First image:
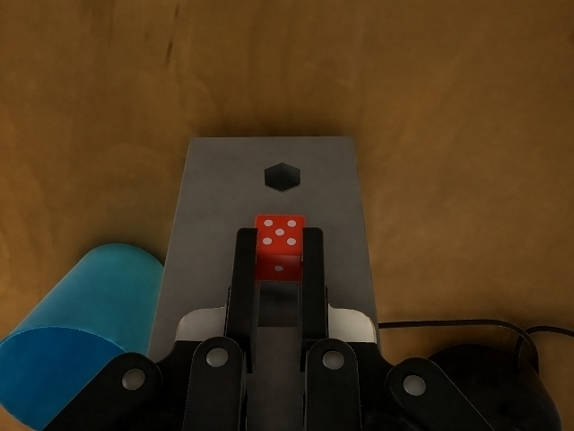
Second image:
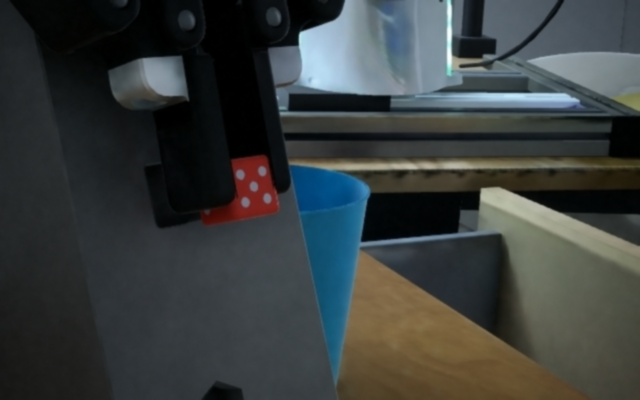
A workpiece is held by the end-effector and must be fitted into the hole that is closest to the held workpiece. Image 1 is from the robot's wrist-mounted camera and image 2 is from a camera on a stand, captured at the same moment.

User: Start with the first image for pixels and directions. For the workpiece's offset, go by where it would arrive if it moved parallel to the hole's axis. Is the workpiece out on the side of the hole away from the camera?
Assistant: Yes
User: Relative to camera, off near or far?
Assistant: Far
